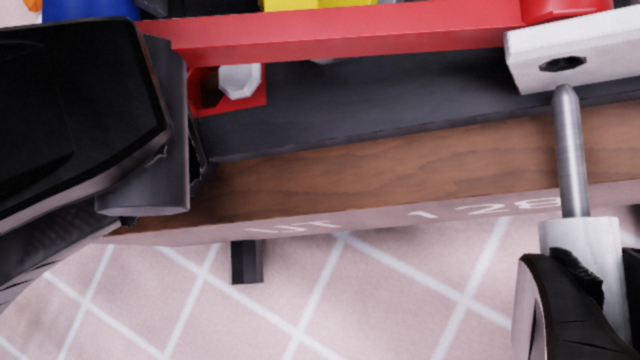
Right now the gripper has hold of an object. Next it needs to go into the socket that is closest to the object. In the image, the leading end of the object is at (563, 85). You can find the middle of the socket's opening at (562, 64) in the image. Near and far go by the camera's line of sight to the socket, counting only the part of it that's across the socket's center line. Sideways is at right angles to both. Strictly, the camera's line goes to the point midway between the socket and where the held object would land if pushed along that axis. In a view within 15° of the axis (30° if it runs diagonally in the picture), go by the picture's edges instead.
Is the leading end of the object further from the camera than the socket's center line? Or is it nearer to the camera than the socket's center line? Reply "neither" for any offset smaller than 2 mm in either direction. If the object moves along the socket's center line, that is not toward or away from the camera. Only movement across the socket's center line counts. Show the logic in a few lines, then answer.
Leading end at (563, 85), socket at (562, 64)
Gap along the axis ≈ 1.2 mm
Pushed straight in, it lands at (562, 79)
Its miss has a component of 15.3 px further from the camera
Scale that way ≈ 1.54 px/mm
Offset = 15.3 / 1.54 = 9.9 mm
Final answer: further
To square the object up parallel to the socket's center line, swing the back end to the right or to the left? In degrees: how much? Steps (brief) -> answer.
Leading end at (563, 85)
30 mm back along its center line: (578, 240)
If it were straight, that would be at (582, 239)
The difference has a component of 4.1 px to the left
At about 5.79 px/mm, that's 4.1 / 5.79 = 0.7 mm
Its back end leans asin(0.7 / 30) = 1° that way, so its leading end points to the right
Final answer: 1° right
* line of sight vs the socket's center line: 73°
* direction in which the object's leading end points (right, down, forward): [-0.04, -0.99, 0.15]
